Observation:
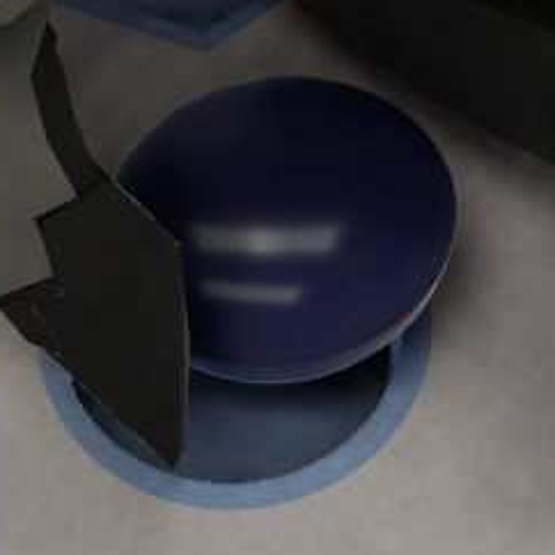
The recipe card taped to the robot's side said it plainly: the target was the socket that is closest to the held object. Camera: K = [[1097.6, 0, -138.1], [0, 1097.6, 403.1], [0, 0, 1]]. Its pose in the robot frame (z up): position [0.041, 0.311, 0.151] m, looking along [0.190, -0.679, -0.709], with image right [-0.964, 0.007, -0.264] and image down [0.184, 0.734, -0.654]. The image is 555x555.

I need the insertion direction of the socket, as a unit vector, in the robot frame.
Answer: [-0.06, -0.44, -0.89]
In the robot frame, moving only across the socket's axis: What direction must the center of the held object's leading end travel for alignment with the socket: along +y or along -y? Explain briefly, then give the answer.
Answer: Move right ≈ -3.6 mm, along [-0.96, 0.28, -0.08]
Move farther from the camera ≈ -5.9 mm, along [-0.29, -0.85, 0.44]
y: -3.6 × 0.28 + -5.9 × -0.85 = 4.0 mm
So: +y
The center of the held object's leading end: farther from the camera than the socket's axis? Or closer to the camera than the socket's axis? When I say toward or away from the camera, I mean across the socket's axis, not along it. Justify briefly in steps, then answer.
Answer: Leading end at (269, 248), socket at (223, 324)
Gap along the axis ≈ 6.1 mm
Pushed straight in, it lands at (266, 271)
Its miss has a component of 55.3 px farther from the camera
Scale that way ≈ 9.4 px/mm
Offset = 55.3 / 9.4 = 5.9 mm
So: Farther
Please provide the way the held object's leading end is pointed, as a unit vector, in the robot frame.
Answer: [-0.06, -0.31, -0.95]
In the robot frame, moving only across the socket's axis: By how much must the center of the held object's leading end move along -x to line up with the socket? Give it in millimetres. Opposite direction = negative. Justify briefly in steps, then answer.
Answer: Move right ≈ -3.6 mm, along [-0.96, 0.28, -0.08]
Move farther from the camera ≈ -5.9 mm, along [-0.29, -0.85, 0.44]
x: -3.6 × -0.96 + -5.9 × -0.29 = 5.2 mm
So: -5.2
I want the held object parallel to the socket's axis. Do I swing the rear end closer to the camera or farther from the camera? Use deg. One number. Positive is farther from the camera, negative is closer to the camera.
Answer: -8
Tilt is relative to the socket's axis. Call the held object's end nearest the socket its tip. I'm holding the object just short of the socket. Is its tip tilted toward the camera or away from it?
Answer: Toward the camera.
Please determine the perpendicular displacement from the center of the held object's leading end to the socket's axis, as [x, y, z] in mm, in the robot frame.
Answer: [5.1, 4.0, -2.3]
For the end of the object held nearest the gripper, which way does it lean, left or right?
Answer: left
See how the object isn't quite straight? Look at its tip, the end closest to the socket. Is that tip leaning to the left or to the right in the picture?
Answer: Right
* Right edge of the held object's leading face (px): (440, 251)
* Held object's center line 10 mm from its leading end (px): (271, 190)
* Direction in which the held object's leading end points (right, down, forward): [0.30, 0.38, 0.87]
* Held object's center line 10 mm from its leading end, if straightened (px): (274, 205)
